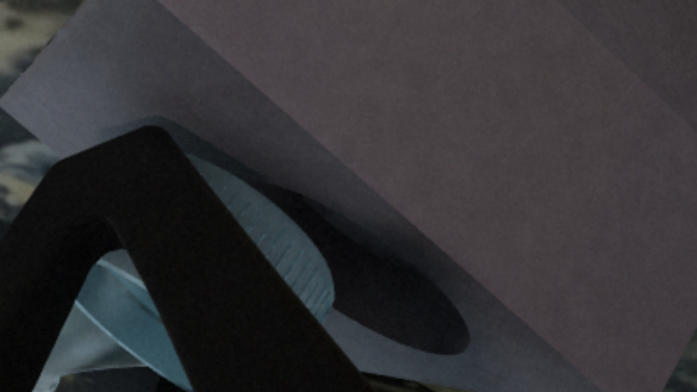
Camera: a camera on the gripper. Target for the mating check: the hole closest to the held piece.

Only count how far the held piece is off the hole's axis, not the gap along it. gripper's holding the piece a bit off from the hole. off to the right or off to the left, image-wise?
to the left

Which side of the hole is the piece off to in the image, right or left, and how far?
Left, 14 mm

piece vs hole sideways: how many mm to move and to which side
14 mm, right

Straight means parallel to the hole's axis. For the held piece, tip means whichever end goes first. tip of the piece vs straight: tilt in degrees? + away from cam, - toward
+6°

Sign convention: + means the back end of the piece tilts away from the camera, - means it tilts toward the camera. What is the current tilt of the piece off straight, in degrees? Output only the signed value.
-6
